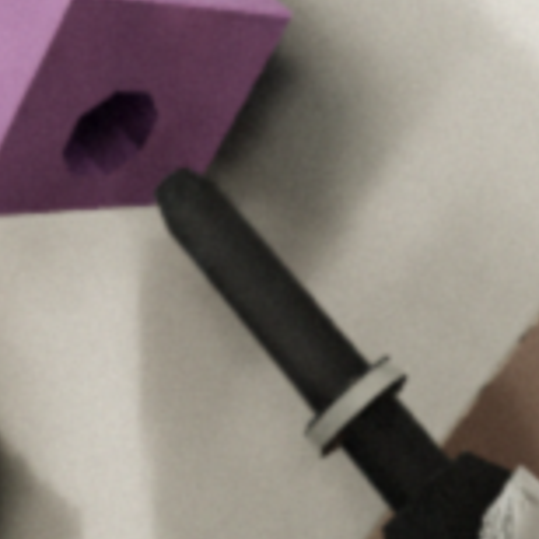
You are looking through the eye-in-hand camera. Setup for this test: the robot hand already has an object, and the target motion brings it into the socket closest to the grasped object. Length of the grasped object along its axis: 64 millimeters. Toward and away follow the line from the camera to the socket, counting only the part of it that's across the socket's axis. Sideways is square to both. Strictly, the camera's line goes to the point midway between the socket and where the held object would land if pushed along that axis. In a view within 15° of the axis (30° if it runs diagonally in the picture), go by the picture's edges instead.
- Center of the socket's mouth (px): (111, 134)
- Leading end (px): (170, 181)
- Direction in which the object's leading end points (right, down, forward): [-0.62, -0.66, 0.43]
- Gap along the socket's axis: 11.3 mm
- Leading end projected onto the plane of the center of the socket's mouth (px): (116, 119)
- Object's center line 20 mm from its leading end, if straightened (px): (282, 309)

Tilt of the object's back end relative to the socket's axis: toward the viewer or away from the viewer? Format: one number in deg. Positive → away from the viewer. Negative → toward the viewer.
12.7

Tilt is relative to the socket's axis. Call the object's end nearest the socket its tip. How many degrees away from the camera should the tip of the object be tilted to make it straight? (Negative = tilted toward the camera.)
12.7°
